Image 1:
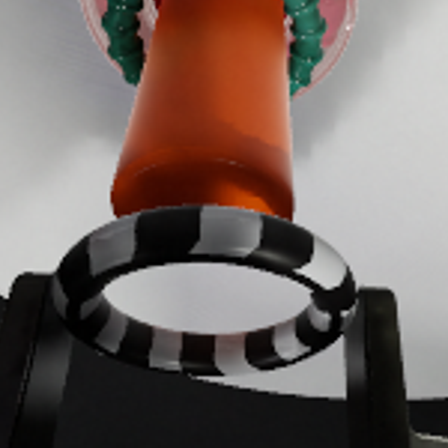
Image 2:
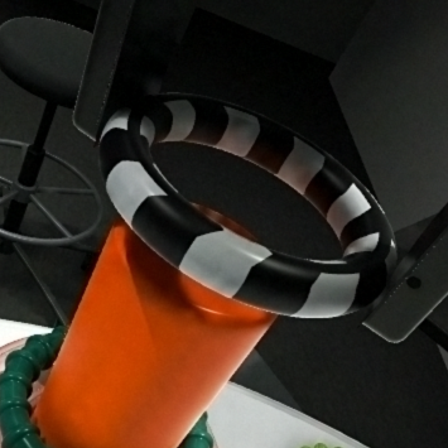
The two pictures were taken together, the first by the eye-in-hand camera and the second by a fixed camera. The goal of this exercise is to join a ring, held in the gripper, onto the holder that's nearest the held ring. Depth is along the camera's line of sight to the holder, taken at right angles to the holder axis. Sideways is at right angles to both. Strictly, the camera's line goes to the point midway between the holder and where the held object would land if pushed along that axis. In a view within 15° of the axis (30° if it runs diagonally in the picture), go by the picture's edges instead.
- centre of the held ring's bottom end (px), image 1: (212, 282)
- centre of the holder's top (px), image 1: (203, 218)
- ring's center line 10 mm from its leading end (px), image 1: (208, 326)
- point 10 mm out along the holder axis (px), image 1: (199, 257)
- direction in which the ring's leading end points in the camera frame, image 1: [-0.02, -0.76, 0.64]
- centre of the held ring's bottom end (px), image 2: (236, 216)
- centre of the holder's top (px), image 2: (205, 249)
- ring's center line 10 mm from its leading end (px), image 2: (261, 174)
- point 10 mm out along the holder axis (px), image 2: (227, 213)
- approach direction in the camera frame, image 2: [-0.33, 0.70, 0.64]
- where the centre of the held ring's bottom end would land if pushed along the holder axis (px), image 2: (207, 265)
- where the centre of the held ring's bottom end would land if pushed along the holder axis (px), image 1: (216, 231)
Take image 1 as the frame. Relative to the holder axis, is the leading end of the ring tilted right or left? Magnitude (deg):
0°
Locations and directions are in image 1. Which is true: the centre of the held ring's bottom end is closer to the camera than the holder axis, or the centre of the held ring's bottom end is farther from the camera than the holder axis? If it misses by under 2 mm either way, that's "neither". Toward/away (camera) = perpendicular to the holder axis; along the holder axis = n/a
farther
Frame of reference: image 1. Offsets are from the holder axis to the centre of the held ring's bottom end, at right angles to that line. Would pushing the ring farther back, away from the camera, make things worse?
Yes
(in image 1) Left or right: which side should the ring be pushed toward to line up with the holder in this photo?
left
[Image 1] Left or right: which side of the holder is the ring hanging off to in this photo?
right
